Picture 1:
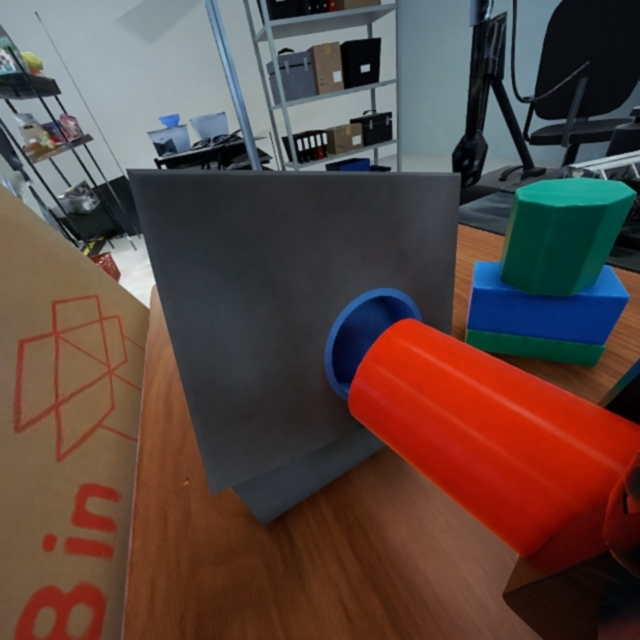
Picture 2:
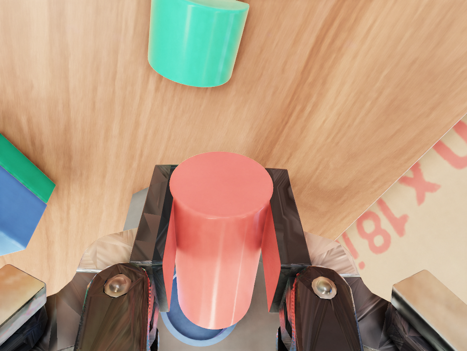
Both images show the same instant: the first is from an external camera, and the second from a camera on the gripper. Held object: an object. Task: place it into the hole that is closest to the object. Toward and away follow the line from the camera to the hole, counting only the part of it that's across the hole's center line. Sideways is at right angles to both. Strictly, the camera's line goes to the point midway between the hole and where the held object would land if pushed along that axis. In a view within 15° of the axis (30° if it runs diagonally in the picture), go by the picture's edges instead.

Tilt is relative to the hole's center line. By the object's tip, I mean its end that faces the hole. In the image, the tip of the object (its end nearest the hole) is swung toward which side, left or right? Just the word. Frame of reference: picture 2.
right
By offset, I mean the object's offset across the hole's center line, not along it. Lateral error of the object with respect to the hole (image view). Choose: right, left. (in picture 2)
Right
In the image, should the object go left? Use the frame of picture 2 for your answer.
Yes
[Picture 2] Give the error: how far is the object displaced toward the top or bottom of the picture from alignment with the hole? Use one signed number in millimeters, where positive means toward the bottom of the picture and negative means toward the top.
-1.2 mm
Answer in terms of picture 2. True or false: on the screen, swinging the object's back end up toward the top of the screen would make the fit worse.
True
